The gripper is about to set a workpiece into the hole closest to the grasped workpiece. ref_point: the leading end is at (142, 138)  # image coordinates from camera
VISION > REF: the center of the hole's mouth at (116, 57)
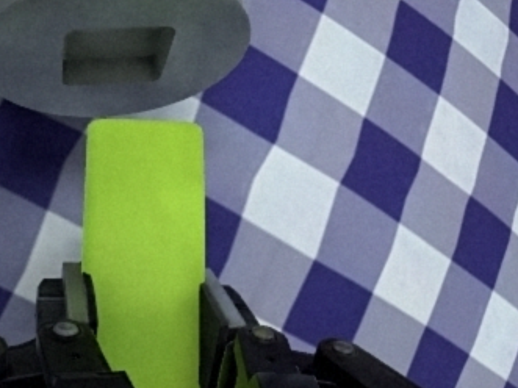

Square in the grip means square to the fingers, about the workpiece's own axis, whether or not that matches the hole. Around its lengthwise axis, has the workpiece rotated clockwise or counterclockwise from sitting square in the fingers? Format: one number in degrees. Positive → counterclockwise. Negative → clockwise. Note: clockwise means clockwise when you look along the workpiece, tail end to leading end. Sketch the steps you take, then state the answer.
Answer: Across its leading end, its midline runs from (90, 137) to (194, 141)
Square in the fingers, that would run from (90, 134) to (192, 143)
So it's rolled about 7° counterclockwise
Answer: 7
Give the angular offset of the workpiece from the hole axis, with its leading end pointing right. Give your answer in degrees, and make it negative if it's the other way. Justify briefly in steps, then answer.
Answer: Leading end at (142, 138)
50 mm back along its center line: (138, 300)
If it were straight, that would be at (162, 299)
The difference has a component of 23.5 px left
At about 3.45 px/mm, that's 23.5 / 3.45 = 6.8 mm
Its tail end leans asin(6.8 / 50) = 8° that way, so its leading end points right
Answer: 8
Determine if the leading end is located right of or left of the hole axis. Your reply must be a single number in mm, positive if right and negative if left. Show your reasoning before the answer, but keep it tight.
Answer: Leading end at (142, 138), hole at (116, 57)
Gap along the axis ≈ 29.8 mm
Pushed straight in, it lands at (129, 57)
Its miss has a component of 13.4 px right
Scale that way ≈ 3.02 px/mm
Offset = 13.4 / 3.02 = 4.4 mm
Answer: 4.4
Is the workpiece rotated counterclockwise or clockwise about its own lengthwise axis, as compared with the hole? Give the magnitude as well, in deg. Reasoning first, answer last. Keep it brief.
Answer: Across its leading end, its midline runs from (90, 137) to (194, 141)
Matched to the hole, that would run from (90, 135) to (193, 142)
So it's rolled about 5° counterclockwise
Answer: 5 deg counterclockwise
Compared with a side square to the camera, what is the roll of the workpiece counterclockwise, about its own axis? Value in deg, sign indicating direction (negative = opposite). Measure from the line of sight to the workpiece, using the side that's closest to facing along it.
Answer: -3
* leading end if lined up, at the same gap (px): (128, 139)
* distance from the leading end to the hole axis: 4.5 mm
